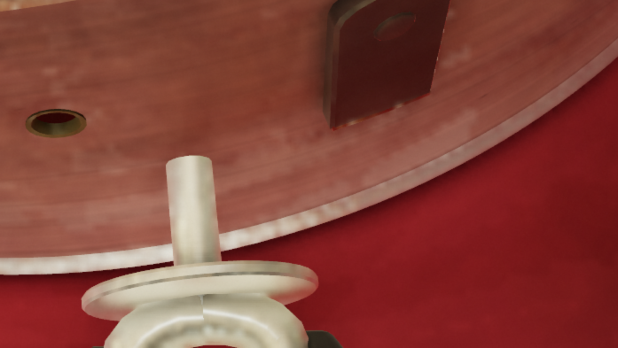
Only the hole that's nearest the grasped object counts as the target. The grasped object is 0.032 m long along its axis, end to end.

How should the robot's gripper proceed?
Swing the grasped object's rear end 5° nearer to the camera, pivoting on its leading end. Shift the grasped object 16.3 mm to the left and 7.1 mm further from the camera. Then push it straight in.
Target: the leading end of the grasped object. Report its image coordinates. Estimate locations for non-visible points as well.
(188, 163)
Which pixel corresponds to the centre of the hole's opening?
(56, 125)
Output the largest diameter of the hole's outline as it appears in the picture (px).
48 px
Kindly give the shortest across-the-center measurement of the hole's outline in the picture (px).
21 px
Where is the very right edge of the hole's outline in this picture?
(80, 123)
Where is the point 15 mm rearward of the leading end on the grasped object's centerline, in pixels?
(199, 286)
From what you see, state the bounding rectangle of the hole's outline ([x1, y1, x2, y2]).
[31, 114, 80, 135]
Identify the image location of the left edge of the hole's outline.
(31, 126)
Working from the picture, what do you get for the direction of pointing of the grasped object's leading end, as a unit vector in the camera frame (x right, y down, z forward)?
[-0.10, -0.92, 0.38]
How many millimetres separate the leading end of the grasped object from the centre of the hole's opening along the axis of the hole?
9.8 mm
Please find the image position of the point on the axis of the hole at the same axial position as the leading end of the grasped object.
(57, 194)
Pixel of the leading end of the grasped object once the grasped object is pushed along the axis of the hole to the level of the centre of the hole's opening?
(182, 92)
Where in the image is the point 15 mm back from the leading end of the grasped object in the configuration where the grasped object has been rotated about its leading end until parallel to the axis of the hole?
(199, 283)
